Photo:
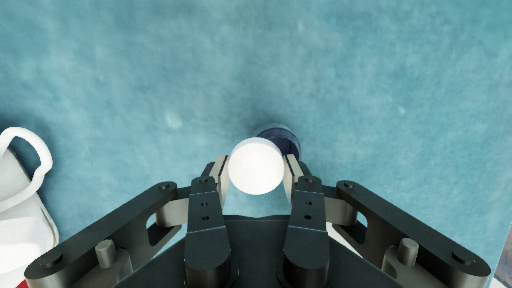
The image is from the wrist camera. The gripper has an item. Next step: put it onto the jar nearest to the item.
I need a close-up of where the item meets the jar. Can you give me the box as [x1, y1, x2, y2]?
[170, 80, 310, 220]
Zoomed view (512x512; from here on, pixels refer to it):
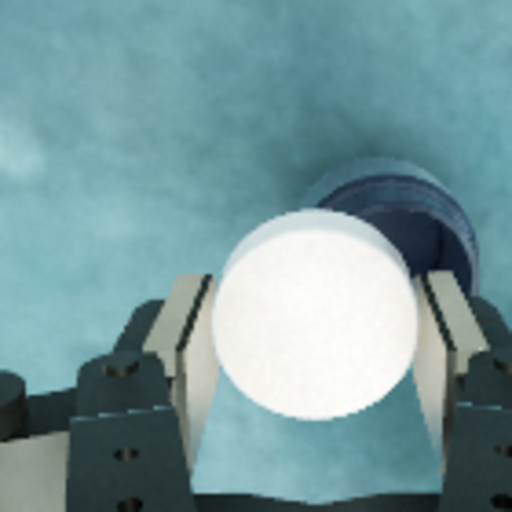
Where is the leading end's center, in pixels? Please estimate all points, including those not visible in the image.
(315, 303)
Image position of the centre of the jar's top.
(395, 283)
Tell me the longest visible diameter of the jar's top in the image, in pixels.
175
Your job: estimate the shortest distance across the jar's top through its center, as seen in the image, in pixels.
159
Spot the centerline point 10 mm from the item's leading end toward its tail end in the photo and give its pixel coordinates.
(315, 323)
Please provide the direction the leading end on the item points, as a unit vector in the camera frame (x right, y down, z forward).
[0.00, -0.31, 0.95]
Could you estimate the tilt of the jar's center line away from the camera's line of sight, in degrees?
23
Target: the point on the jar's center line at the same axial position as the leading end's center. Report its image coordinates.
(397, 287)
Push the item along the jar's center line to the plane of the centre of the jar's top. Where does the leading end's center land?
(314, 299)
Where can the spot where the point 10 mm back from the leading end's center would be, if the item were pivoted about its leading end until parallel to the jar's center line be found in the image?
(319, 322)
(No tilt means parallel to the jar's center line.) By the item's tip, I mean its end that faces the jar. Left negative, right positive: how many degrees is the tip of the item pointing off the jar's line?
4°
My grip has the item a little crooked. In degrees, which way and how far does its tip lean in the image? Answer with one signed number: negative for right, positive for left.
-4°
